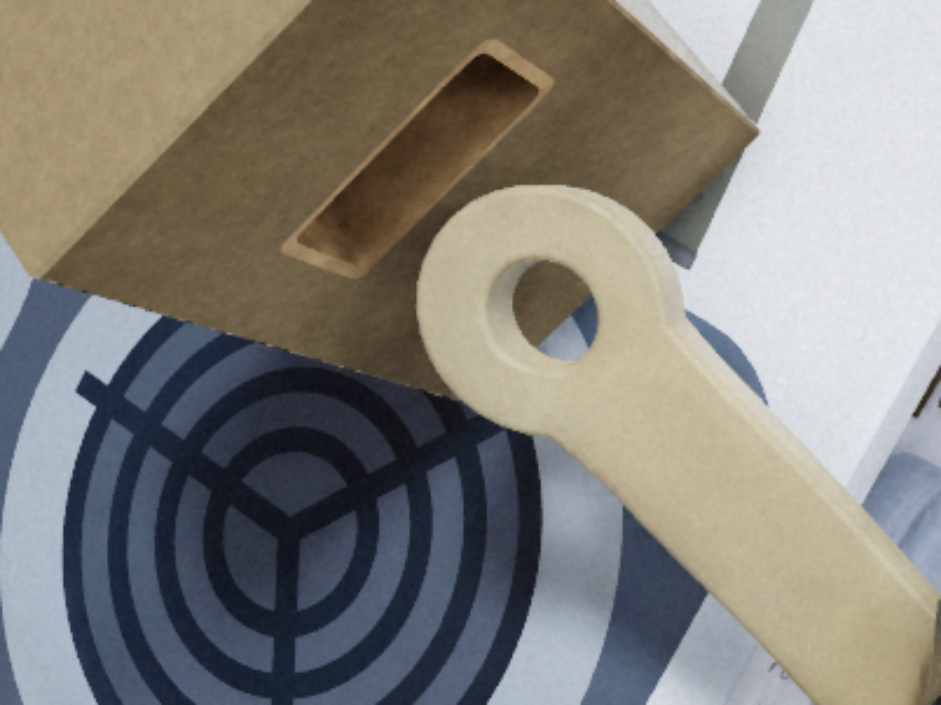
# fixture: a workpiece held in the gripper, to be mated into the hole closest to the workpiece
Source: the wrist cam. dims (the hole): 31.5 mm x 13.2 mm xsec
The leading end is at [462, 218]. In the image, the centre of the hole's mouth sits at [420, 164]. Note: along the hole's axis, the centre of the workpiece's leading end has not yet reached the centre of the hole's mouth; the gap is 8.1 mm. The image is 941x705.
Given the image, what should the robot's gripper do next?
Swing the workpiece's rear end 7 degrees left and 21 degrees closer to the camera, pivoting on its leading end. Move the workpiece 1.5 mm closer to the camera. Then push it straight in.

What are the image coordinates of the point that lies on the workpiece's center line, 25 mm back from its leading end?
[613, 375]

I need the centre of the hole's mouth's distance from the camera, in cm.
18.7 cm

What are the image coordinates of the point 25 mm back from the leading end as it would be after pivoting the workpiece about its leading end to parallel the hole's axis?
[580, 373]

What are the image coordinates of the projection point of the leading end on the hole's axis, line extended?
[457, 212]

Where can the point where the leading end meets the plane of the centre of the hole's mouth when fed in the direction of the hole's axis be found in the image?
[425, 170]
